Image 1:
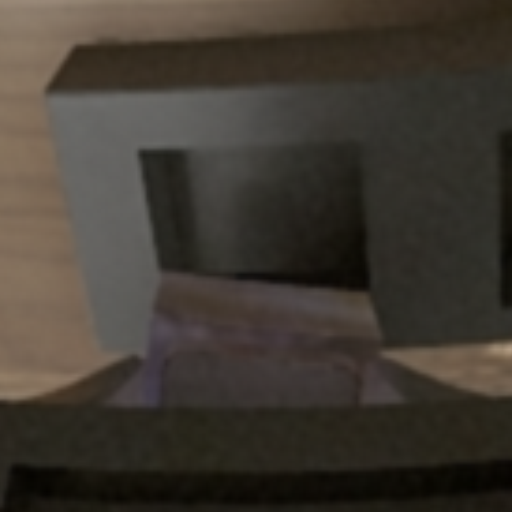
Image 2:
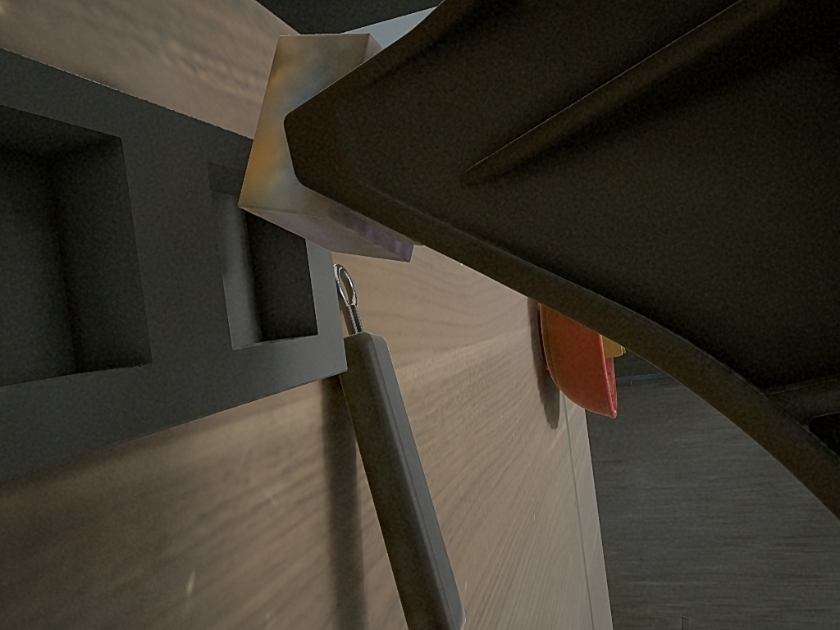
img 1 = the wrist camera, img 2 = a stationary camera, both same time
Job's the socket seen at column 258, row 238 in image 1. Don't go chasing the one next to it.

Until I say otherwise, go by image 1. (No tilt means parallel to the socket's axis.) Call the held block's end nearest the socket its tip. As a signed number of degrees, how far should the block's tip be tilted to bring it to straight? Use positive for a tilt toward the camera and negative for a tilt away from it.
+17°
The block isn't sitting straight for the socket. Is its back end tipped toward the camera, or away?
Toward
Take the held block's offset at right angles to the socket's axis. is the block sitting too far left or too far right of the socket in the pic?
too far right
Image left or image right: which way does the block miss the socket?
Image right
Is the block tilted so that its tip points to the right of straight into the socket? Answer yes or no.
no
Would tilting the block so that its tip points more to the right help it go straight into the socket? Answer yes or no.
yes
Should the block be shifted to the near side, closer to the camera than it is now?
Yes
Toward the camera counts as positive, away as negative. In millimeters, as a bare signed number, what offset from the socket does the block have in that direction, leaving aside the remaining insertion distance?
-19.1
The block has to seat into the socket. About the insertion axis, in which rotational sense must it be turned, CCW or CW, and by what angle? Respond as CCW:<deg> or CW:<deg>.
CCW:13
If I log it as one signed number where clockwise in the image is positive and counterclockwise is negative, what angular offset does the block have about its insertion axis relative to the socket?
13°
